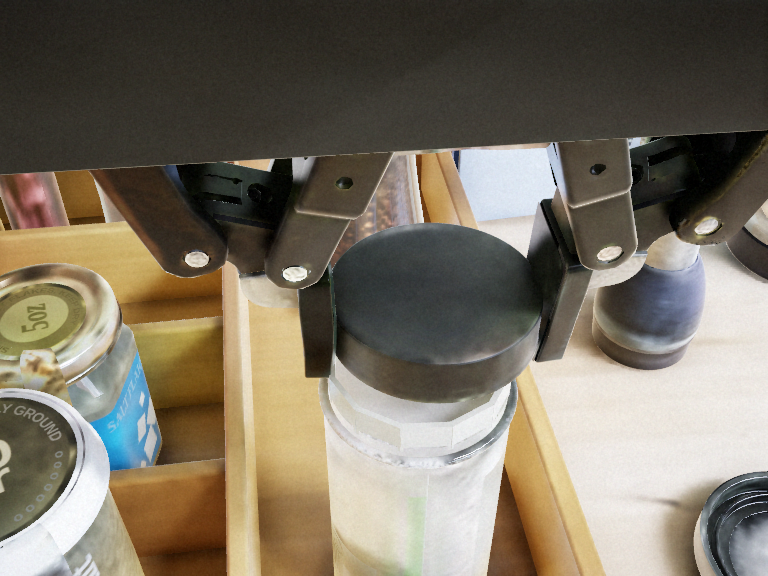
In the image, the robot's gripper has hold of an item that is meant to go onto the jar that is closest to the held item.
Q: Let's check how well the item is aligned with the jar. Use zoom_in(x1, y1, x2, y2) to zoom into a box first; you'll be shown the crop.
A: zoom_in(310, 220, 640, 550)
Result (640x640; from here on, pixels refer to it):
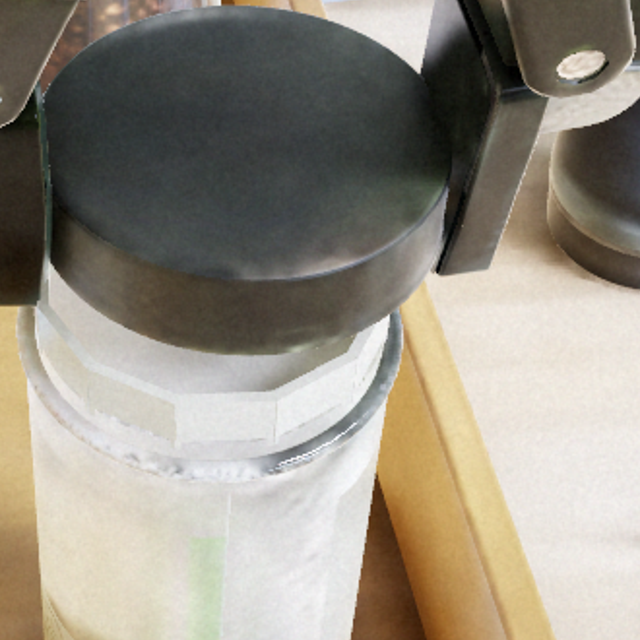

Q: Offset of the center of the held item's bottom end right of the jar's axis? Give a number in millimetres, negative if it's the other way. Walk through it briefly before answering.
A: Bottom at [237, 203], jar at [211, 264]
Gap along the axis ≈ 5.0 mm
Pushed straight on, it lands at [236, 231]
Its miss has a component of 22.7 px right
Scale that way ≈ 8.09 px/mm
Offset = 22.7 / 8.09 = 2.8 mm
Answer: 2.8

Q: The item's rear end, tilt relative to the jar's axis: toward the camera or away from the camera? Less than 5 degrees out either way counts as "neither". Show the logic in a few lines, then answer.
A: If it were straight, the item would be seen about 46° from end-on
It's seen about 47° from end-on
Its rear end leans 47 - 46 = 1° away from the camera, so its bottom points toward the camera
Answer: neither

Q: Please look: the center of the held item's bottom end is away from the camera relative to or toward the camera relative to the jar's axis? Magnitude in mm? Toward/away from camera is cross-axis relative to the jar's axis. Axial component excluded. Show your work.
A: Bottom at [237, 203], jar at [211, 264]
Gap along the axis ≈ 5.0 mm
Pushed straight on, it lands at [236, 231]
Its miss has a component of 34.2 px away from the camera
Scale that way ≈ 5.81 px/mm
Offset = 34.2 / 5.81 = 5.9 mm
Answer: Away, 5.9 mm
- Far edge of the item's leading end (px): [243, 74]
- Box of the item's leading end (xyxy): [34, 74, 441, 357]
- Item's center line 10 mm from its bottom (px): [240, 142]
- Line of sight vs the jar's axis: 44 degrees
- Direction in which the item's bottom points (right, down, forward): [0.00, 0.75, 0.66]
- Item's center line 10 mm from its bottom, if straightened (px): [240, 143]
